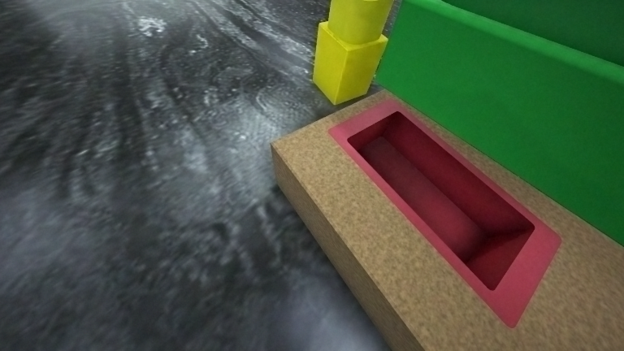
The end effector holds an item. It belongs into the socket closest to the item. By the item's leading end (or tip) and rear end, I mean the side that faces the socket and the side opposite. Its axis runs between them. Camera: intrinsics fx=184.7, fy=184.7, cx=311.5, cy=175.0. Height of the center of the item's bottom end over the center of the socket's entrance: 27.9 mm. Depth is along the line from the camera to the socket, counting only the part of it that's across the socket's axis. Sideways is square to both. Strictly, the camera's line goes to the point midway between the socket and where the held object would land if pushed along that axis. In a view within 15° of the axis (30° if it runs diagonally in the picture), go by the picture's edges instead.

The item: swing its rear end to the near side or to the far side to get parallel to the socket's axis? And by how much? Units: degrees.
0 degrees
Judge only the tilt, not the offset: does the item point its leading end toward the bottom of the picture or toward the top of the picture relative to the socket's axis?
Down
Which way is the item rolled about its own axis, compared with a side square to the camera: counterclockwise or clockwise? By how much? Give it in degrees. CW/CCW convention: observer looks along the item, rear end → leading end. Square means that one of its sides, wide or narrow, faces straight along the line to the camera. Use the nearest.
Counterclockwise, 2 degrees
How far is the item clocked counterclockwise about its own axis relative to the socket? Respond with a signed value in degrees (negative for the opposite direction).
+1
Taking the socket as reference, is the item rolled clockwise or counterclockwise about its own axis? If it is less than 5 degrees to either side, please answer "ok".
ok
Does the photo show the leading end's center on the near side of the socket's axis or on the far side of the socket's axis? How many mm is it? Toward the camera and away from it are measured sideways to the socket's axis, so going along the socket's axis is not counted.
Far side, 1.0 mm
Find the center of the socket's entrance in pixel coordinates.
[433, 179]
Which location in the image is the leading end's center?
[508, 123]
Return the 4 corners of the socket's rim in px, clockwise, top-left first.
[345, 139], [398, 110], [536, 226], [492, 293]
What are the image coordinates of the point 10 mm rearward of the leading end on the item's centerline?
[555, 85]
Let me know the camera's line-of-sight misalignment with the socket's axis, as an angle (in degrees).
47 degrees
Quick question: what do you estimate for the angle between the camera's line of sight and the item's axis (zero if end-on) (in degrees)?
65 degrees
